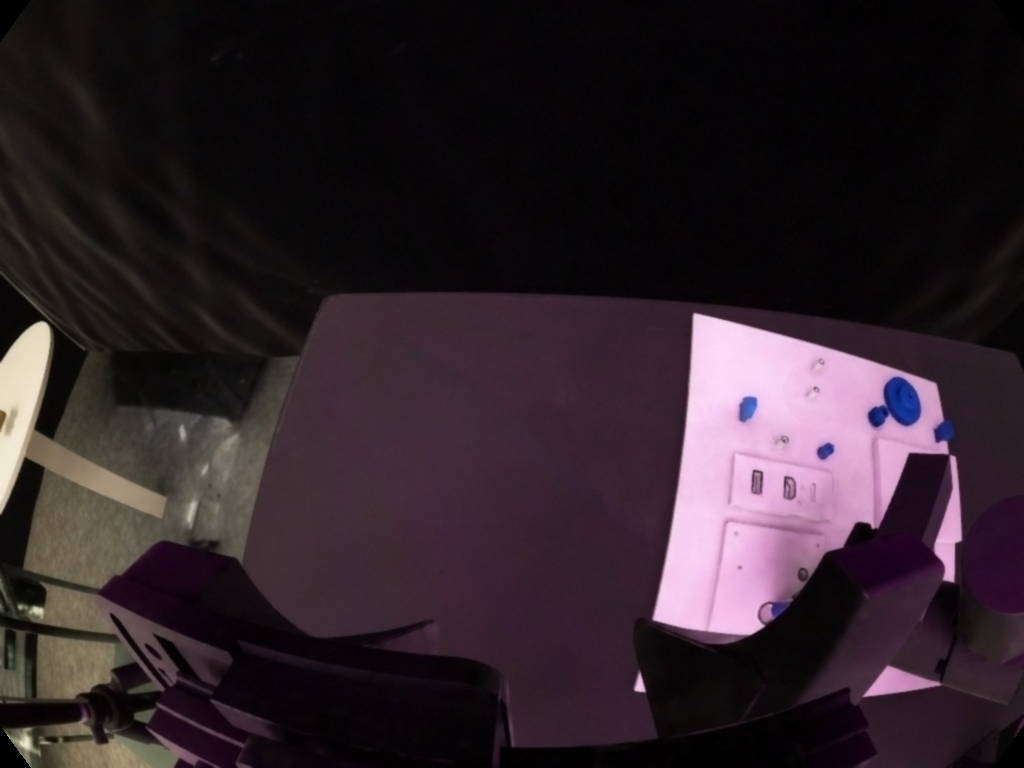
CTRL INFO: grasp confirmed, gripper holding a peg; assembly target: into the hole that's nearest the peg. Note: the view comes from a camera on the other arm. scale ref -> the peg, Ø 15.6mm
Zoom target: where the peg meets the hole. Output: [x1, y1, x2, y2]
[730, 550, 830, 650]
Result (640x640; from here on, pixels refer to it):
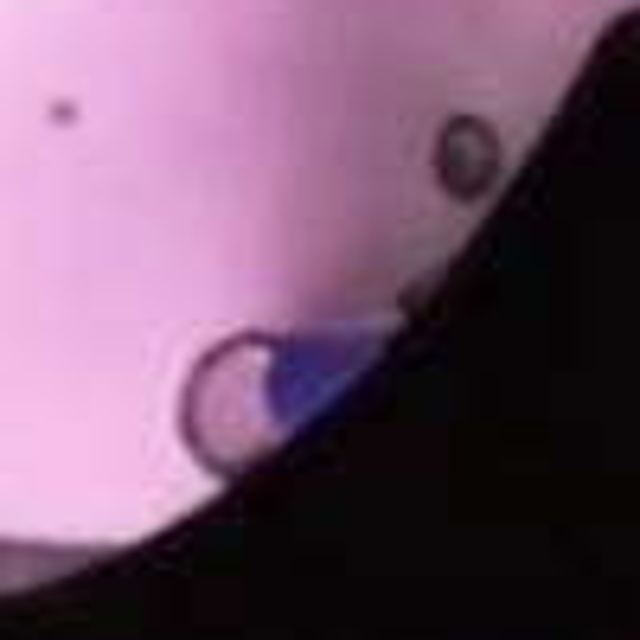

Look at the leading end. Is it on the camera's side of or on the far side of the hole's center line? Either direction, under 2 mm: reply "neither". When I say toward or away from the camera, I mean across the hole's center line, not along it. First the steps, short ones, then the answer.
Leading end at [309, 379], hole at [248, 406]
Gap along the axis ≈ 3.5 mm
Pushed straight in, it lands at [296, 379]
Its miss has a component of 46.0 px away from the camera
Scale that way ≈ 6.06 px/mm
Offset = 46.0 / 6.06 = 7.6 mm
=> far side

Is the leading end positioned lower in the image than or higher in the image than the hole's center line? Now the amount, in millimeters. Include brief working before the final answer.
Leading end at [309, 379], hole at [248, 406]
Gap along the axis ≈ 3.5 mm
Pushed straight in, it lands at [296, 379]
Its miss has a component of 26.5 px up in the image
Scale that way ≈ 7.14 px/mm
Offset = 26.5 / 7.14 = 3.7 mm
=> higher, 3.7 mm

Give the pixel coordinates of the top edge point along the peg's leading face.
[314, 323]

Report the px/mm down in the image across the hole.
7.2

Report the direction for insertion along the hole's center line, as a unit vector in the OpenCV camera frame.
[0.08, 0.47, 0.88]

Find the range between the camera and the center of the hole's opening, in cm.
40.7 cm

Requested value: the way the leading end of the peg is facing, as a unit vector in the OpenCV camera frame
[0.04, 0.45, 0.89]

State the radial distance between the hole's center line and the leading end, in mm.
8.4 mm
